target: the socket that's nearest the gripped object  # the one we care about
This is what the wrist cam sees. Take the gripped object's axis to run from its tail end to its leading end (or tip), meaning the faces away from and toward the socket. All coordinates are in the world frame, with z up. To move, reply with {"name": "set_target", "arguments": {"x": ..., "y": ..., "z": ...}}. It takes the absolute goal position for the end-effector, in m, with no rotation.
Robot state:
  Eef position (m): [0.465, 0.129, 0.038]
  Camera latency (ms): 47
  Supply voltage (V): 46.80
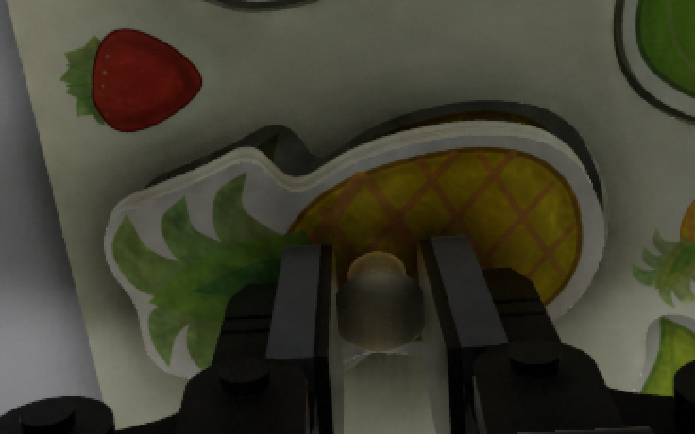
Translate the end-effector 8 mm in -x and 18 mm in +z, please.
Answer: {"name": "set_target", "arguments": {"x": 0.457, "y": 0.129, "z": 0.056}}
